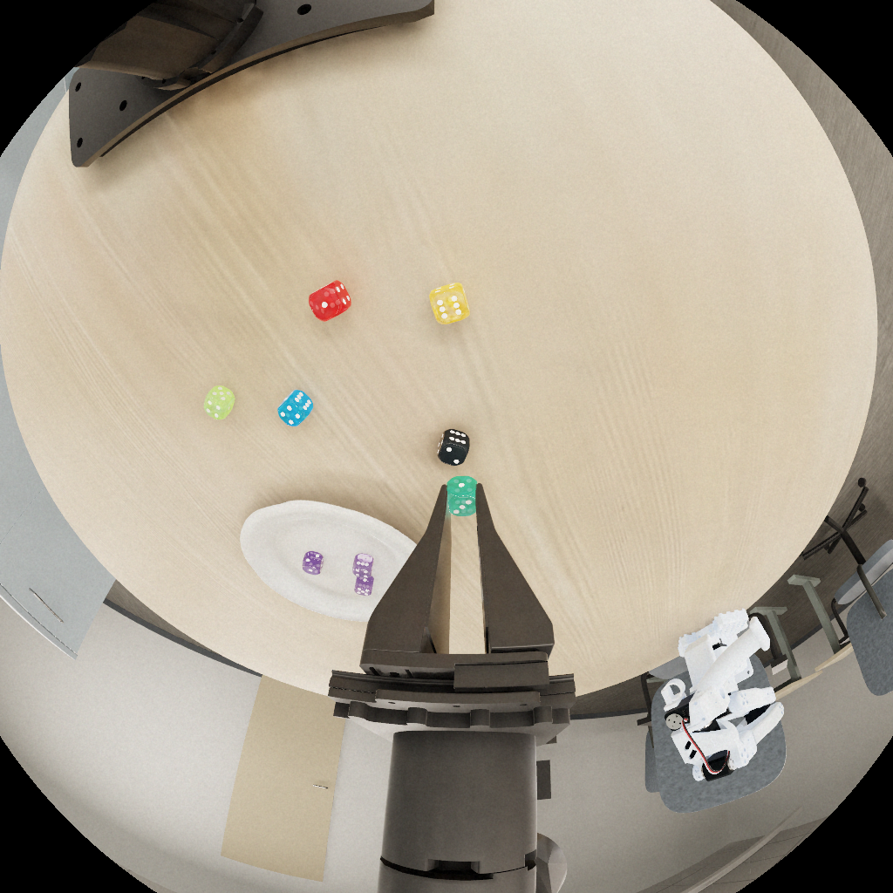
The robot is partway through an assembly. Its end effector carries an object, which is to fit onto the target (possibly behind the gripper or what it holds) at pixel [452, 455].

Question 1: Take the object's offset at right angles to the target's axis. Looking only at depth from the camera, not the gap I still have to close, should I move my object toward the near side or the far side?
Toward the near side.
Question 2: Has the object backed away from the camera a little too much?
Yes
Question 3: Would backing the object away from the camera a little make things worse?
Yes
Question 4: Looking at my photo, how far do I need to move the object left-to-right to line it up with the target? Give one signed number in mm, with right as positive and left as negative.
-5 mm
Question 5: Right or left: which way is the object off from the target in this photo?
It's off to the right.
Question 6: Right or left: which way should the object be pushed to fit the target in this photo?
It should be pushed to the left.
